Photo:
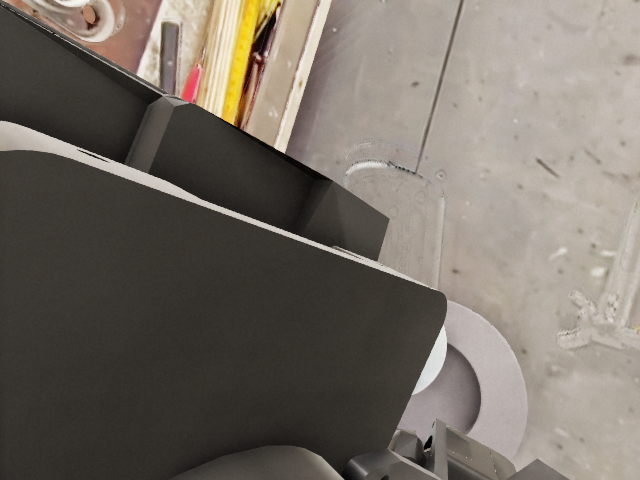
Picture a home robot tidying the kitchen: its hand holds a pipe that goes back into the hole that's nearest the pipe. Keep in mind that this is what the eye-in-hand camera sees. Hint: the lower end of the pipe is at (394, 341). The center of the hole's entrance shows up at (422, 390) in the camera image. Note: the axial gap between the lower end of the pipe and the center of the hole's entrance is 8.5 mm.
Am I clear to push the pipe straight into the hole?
Not yet. Swing the pipe's back end 11 degrees right and 3 degrees down in the image, pivoting on its leading end. Shift the pipe 1.60 cm right and 3.28 cm down in the image. Then push it straight in.

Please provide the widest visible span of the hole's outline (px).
119 px

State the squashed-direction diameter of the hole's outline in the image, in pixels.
106 px

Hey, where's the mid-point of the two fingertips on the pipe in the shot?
(3, 297)

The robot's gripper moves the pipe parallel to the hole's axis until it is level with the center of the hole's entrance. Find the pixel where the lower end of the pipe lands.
(397, 341)
